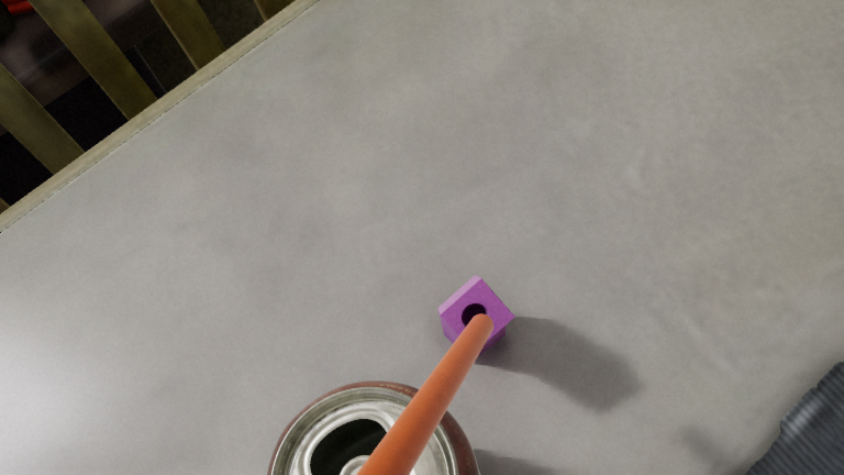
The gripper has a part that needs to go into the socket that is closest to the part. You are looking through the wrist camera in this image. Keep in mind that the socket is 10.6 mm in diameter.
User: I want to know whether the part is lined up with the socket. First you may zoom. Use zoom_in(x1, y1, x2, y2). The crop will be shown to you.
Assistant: zoom_in(440, 250, 550, 360)
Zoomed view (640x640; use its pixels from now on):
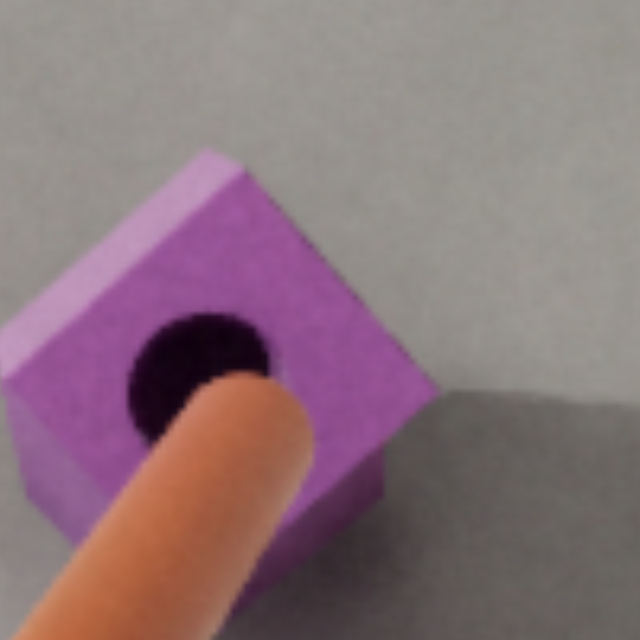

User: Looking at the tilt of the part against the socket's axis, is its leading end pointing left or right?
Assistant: right

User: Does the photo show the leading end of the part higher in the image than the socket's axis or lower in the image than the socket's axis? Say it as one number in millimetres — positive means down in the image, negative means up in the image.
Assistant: -0.3

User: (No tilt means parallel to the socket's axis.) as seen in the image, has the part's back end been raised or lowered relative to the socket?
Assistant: it's been lowered.

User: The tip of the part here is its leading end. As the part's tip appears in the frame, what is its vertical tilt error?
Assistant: Tip tilted up
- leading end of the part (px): (247, 440)
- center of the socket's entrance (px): (209, 394)
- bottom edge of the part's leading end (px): (248, 507)
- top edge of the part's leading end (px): (245, 372)
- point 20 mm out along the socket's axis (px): (234, 425)
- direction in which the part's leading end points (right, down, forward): [0.22, -0.11, 0.97]
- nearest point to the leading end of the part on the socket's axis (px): (249, 444)
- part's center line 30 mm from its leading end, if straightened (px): (295, 500)
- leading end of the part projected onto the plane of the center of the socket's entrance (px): (207, 390)
